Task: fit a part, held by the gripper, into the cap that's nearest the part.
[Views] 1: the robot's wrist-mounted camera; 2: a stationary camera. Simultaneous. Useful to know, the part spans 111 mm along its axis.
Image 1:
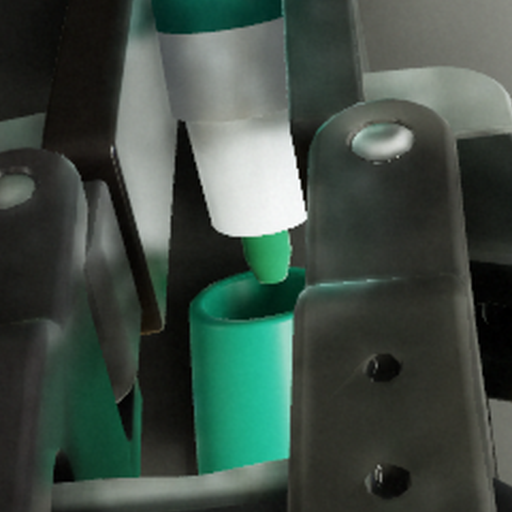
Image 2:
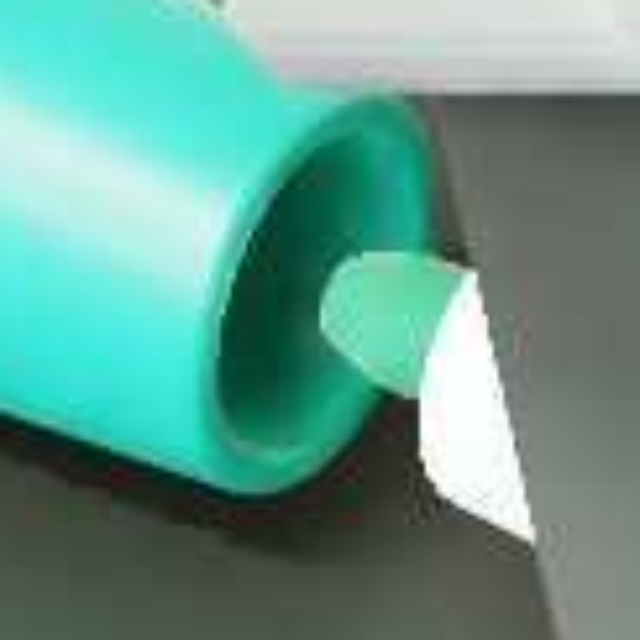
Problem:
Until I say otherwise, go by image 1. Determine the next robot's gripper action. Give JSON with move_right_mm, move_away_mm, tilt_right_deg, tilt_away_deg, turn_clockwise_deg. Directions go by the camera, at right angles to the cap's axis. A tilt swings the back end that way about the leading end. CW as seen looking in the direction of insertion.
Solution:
{"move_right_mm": -1.7, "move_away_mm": 1.7, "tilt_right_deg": 0, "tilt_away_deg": -1, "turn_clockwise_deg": 0}
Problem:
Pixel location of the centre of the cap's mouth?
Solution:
(259, 295)
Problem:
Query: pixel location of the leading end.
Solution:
(272, 279)
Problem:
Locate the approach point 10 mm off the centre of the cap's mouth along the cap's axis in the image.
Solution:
(245, 211)
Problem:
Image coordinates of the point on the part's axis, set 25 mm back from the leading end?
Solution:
(236, 63)
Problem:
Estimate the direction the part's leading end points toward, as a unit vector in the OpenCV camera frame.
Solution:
[0.16, 0.97, 0.16]
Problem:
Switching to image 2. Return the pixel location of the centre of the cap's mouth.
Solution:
(319, 293)
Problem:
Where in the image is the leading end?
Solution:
(341, 295)
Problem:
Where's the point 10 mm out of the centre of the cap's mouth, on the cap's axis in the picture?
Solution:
(541, 376)
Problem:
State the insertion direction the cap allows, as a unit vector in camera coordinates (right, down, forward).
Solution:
[-0.84, -0.32, 0.44]
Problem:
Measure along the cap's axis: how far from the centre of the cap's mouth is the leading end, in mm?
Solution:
2 mm
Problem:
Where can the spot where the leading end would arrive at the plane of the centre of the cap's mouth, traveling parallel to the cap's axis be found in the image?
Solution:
(292, 276)
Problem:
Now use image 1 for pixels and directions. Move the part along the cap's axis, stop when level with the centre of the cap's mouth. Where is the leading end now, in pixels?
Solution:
(275, 298)
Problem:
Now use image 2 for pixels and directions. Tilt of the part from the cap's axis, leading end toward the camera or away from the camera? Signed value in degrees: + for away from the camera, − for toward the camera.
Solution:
-0.5
